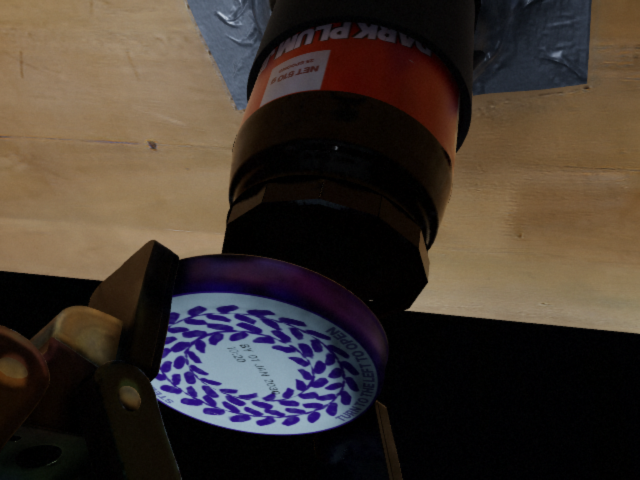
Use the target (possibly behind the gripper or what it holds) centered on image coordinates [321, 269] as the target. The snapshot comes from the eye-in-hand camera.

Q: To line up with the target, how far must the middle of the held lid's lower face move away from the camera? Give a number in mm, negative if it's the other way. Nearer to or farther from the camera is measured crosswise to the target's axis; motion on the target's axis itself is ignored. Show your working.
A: Leading end at (255, 341), target at (321, 269)
Gap along the axis ≈ 30.3 mm
Pushed straight on, it lands at (281, 247)
Its miss has a component of 11.9 px toward the camera
Scale that way ≈ 2.0 px/mm
Offset = 11.9 / 2.0 = 6.0 mm
Final answer: +6.0
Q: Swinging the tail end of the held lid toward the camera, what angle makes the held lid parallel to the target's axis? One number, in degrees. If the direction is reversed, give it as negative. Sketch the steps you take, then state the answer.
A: If it were straight, the held lid would be seen about 64° from end-on
It's seen about 57° from end-on
Its tail end leans 64 - 57 = 7° toward the camera, so its leading end points away from the camera
Final answer: -7
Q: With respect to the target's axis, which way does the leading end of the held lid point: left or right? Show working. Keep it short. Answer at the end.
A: Leading end at (255, 341)
10 mm back along its center line: (248, 376)
If it were straight, that would be at (245, 377)
The difference has a component of 2.0 px right
At about 4.14 px/mm, that's 2.0 / 4.14 = 0.5 mm
Its tail end leans asin(0.5 / 10) = 3° that way, so its leading end points left
Final answer: left
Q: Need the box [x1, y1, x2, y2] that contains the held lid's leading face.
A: [124, 252, 387, 407]
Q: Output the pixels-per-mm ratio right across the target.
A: 3.5
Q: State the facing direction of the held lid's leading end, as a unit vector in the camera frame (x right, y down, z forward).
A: [0.11, -0.72, 0.68]
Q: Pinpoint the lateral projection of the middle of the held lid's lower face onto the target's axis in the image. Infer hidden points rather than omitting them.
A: (301, 363)
